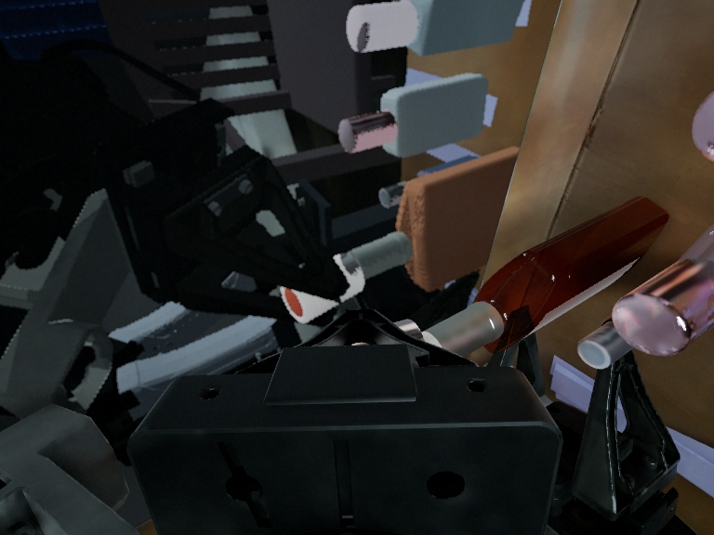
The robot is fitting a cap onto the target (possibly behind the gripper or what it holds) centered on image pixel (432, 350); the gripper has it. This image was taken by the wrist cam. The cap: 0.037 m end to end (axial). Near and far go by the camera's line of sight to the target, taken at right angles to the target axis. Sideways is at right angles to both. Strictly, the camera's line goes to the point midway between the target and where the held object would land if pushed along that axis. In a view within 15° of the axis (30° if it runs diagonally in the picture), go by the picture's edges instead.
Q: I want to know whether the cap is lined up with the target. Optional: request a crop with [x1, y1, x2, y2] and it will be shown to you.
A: [350, 290, 460, 400]
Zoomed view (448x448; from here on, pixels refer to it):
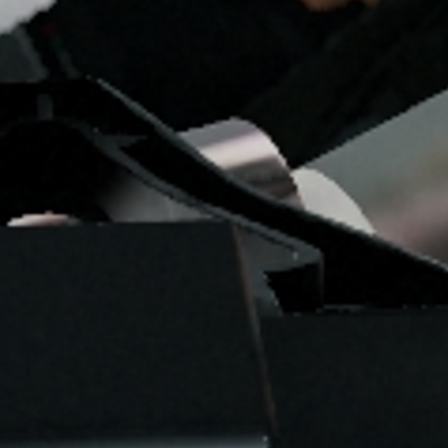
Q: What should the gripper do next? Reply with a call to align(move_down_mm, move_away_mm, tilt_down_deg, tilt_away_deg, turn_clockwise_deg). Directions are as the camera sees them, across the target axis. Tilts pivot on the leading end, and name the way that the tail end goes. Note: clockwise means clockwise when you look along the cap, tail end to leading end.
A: align(5.8, -0.7, 11, -2, 0)
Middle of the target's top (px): [336, 246]
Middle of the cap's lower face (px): [264, 221]
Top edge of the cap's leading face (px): [228, 121]
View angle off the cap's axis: 67.3 deg
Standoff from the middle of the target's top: 5.6 mm
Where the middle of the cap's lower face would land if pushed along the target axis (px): [305, 199]
